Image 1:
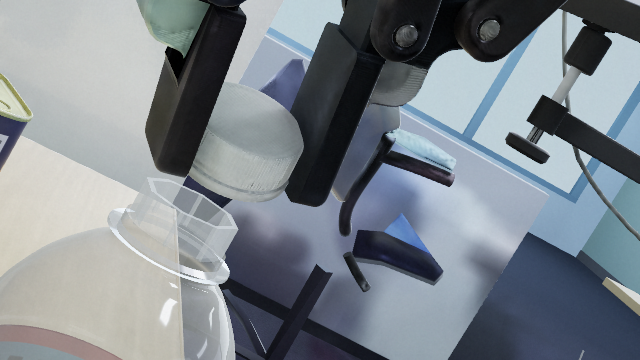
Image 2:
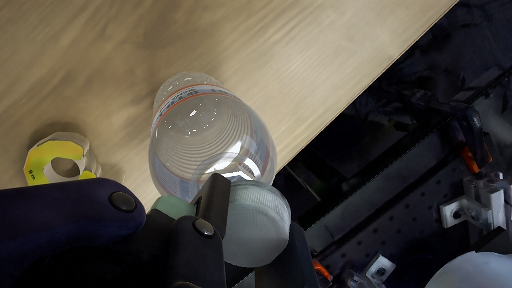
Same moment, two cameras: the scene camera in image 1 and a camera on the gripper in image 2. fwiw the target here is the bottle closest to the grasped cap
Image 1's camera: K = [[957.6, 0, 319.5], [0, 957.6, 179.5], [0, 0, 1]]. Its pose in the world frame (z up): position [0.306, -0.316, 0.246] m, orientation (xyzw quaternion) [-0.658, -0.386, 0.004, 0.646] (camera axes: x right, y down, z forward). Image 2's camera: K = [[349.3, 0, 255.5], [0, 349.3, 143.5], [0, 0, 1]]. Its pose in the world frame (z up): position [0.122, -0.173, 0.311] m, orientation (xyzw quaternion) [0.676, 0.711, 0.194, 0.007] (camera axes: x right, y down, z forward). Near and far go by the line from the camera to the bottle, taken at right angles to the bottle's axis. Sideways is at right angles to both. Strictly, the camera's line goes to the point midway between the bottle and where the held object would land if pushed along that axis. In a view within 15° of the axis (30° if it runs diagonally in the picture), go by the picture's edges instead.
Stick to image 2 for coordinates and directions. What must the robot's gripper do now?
Tilt the grasped cap's rear end 22 degrees right, pivoting on its leading end. Move the grasped cap 0.38 cm left and 0.17 cm towards the camera. Then slide it straight on.
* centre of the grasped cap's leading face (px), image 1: (228, 159)
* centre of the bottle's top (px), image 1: (192, 203)
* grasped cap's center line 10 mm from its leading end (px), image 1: (246, 125)
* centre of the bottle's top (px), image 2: (231, 199)
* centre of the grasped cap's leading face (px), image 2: (249, 213)
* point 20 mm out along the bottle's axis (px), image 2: (243, 225)
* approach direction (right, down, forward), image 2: [-0.25, -0.29, 0.92]
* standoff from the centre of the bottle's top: 1.22 cm
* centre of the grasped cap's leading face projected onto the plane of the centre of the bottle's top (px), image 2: (242, 198)
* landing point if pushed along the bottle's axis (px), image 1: (203, 204)
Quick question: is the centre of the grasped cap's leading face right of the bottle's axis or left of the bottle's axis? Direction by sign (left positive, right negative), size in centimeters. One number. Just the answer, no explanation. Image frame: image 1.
-0.23
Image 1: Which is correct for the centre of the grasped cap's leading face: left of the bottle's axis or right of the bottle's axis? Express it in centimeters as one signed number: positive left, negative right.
-0.23
